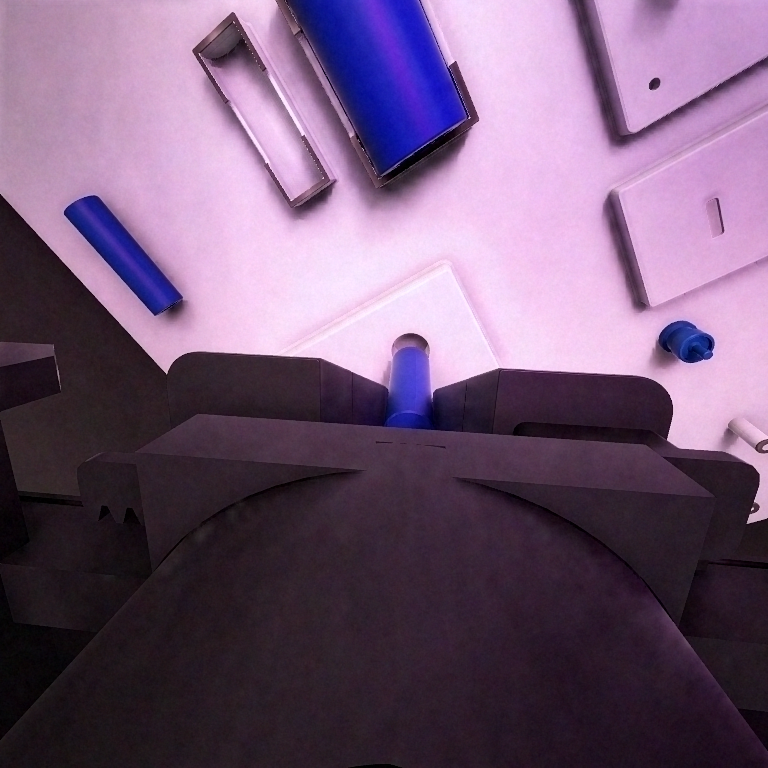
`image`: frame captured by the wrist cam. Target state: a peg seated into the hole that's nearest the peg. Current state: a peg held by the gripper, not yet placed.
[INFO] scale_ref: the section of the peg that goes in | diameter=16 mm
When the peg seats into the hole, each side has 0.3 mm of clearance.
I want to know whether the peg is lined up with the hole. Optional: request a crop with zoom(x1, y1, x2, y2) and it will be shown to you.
zoom(320, 310, 470, 460)
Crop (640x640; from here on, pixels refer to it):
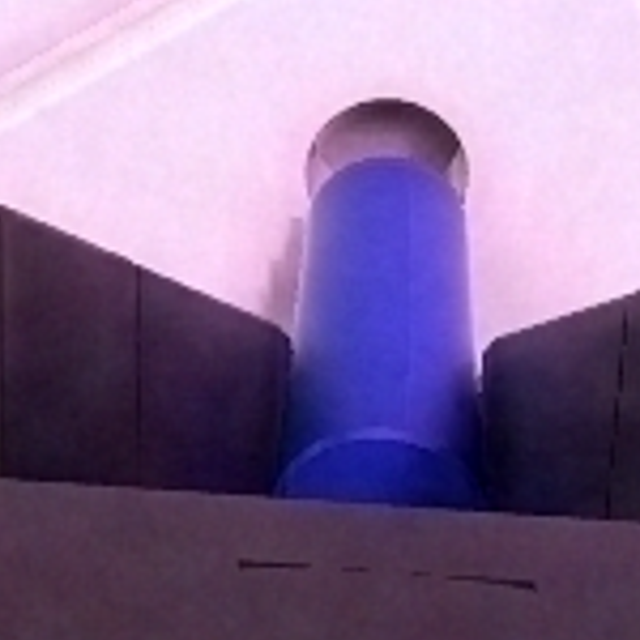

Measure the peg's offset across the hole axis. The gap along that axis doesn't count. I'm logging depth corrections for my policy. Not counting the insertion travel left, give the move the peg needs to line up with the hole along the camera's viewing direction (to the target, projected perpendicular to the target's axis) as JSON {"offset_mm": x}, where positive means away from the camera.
{"offset_mm": -1.9}

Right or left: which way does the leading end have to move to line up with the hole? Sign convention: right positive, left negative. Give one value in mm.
-0.2
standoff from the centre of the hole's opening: 8.2 mm
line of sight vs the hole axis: 24 deg
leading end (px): (386, 227)
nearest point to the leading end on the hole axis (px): (385, 209)
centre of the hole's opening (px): (386, 176)
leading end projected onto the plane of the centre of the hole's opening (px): (387, 193)
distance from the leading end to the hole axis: 1.9 mm
